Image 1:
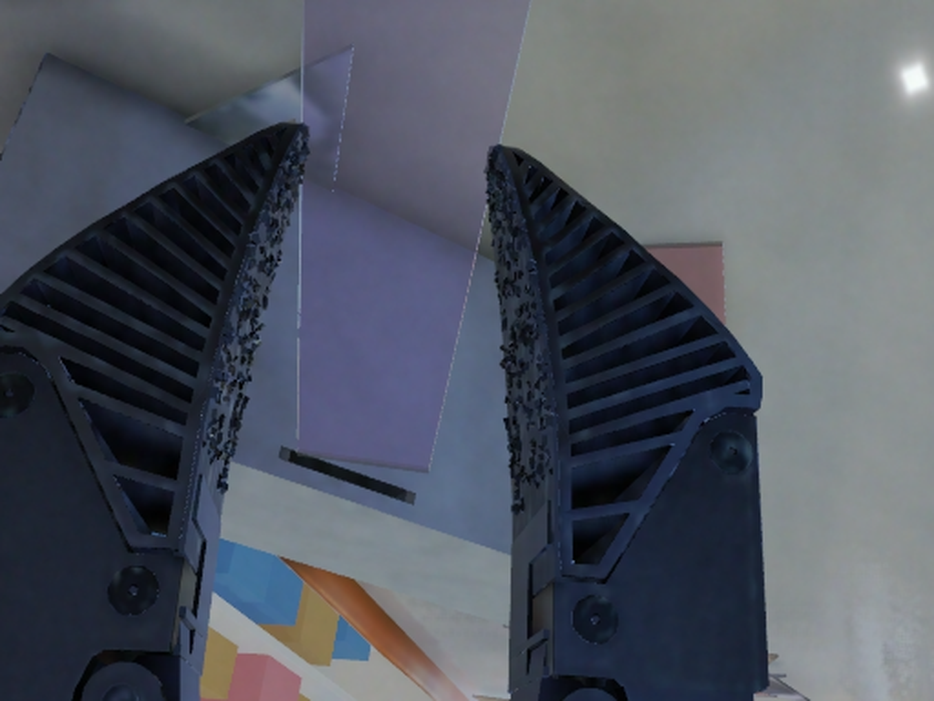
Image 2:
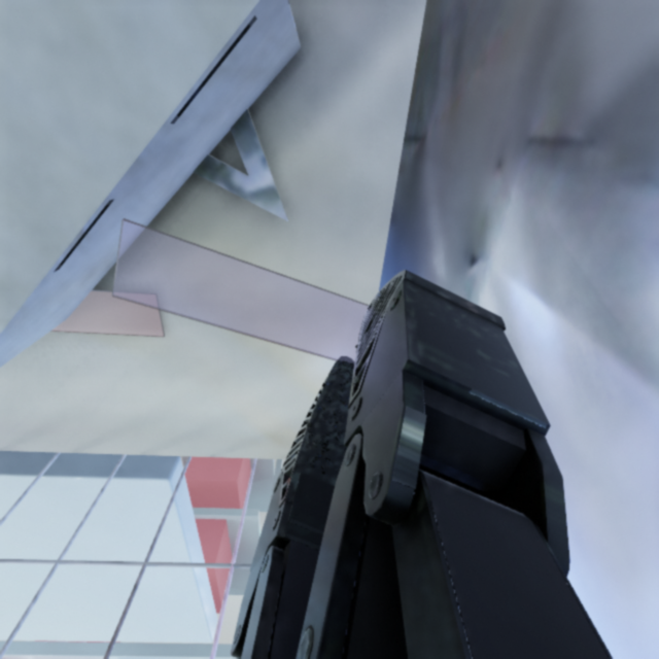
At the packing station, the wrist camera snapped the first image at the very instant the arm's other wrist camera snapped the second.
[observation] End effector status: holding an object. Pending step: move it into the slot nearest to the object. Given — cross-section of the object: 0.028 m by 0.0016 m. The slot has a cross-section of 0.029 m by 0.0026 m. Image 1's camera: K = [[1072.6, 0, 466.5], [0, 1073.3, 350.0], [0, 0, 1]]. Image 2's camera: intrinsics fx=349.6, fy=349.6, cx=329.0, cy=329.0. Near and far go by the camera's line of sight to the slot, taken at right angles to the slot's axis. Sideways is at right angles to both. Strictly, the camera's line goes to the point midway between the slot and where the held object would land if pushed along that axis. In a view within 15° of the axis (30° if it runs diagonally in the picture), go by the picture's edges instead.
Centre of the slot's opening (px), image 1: (349, 476)
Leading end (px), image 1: (363, 461)
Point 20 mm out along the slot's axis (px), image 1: (391, 449)
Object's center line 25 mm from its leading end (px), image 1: (370, 397)
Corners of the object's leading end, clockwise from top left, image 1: (298, 448), (429, 467), (428, 473), (296, 455)
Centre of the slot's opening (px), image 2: (82, 237)
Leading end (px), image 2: (117, 259)
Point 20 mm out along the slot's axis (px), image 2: (137, 281)
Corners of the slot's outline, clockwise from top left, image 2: (105, 205), (110, 204), (62, 265), (57, 267)
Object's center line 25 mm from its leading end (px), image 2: (196, 284)
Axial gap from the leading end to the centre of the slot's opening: 11.4 mm
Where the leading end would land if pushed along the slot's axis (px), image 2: (84, 233)
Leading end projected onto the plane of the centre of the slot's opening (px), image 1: (339, 476)

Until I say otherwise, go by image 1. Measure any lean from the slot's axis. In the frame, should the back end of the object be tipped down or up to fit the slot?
down

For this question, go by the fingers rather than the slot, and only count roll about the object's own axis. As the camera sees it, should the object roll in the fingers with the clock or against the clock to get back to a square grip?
against the clock

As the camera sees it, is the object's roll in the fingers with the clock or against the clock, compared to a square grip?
with the clock

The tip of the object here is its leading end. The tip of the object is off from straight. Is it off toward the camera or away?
away

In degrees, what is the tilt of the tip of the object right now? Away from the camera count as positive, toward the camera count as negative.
+13°

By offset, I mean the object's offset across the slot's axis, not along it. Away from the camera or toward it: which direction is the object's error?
Toward the camera.

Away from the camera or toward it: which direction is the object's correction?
Away from the camera.

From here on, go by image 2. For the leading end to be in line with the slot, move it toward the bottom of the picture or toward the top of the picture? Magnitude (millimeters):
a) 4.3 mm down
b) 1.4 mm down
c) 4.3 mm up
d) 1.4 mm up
b

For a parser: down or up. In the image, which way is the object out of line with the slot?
up

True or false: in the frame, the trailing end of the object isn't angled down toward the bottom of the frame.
True
